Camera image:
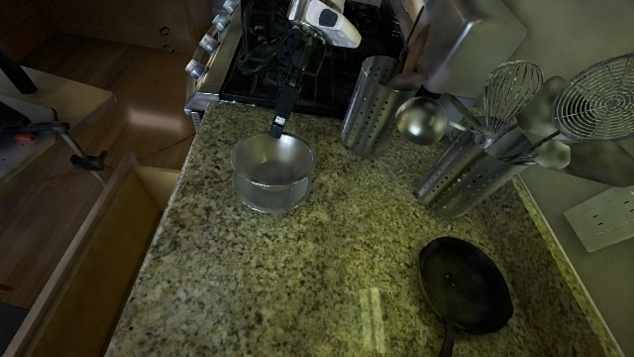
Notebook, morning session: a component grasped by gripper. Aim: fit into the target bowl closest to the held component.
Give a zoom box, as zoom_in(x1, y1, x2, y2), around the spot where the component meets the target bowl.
zoom_in(200, 90, 340, 230)
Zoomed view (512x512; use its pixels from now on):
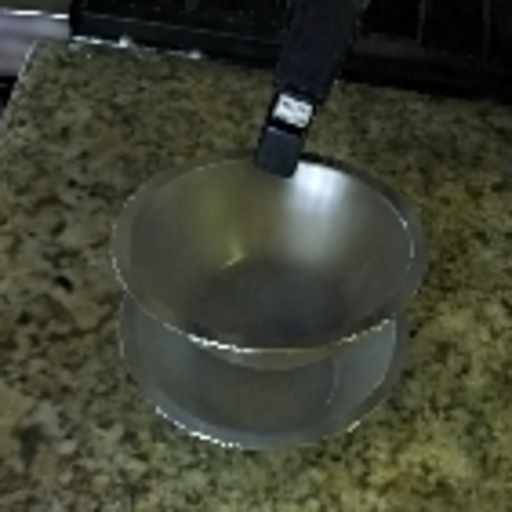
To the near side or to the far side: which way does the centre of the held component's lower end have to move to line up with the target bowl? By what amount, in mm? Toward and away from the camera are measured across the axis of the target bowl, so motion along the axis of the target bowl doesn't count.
0.5 mm to the near side
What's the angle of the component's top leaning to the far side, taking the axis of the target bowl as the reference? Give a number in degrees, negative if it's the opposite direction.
+9
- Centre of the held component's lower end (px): (272, 314)
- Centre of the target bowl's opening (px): (268, 322)
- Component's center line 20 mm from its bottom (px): (272, 283)
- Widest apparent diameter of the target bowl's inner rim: 261 px
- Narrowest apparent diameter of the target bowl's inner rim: 208 px
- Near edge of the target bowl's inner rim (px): (258, 435)
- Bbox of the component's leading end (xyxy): [193, 263, 348, 371]
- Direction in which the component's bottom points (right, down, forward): [-0.13, 0.71, 0.70]
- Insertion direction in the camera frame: [-0.18, 0.59, 0.79]
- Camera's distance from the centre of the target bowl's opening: 47.4 cm
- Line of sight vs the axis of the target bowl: 36°
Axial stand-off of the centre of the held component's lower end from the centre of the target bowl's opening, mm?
Unclear at this size: roughly 0 to 37 mm. A closer look would settle it.
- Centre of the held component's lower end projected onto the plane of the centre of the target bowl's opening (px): (271, 321)
